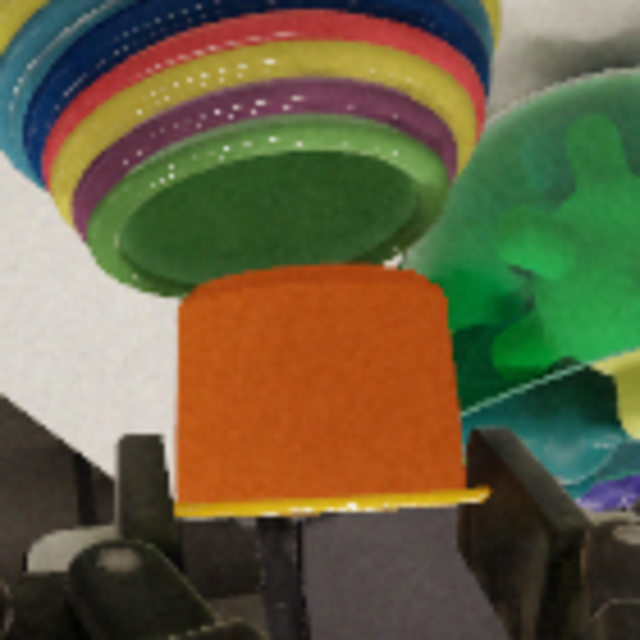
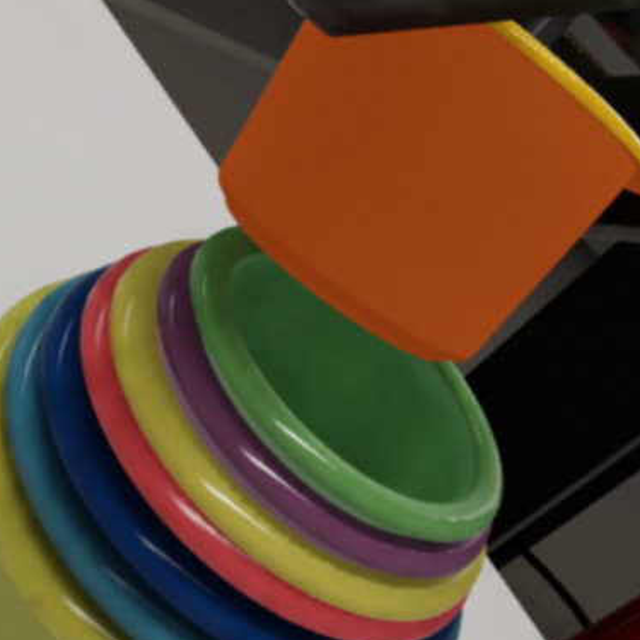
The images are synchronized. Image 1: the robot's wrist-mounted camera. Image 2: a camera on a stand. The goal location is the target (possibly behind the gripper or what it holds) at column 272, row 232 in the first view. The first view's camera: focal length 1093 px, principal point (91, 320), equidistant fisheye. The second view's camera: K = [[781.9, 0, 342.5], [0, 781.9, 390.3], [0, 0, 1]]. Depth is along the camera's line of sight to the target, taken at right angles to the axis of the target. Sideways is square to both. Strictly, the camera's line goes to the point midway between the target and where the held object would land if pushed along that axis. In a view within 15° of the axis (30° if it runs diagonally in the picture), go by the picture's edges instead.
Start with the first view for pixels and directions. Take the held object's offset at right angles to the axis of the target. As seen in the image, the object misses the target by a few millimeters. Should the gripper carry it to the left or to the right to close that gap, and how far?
To the left, 4.1 mm
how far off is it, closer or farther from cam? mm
farther, 10.4 mm
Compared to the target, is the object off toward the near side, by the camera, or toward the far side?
Toward the far side, 10.4 mm.
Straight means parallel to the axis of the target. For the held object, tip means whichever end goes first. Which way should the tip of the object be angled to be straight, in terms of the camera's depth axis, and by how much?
Away from the camera, 11.6°
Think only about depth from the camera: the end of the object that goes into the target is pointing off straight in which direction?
Toward the camera
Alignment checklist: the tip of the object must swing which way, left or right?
left
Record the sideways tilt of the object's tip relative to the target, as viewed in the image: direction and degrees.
Right, 6.7°
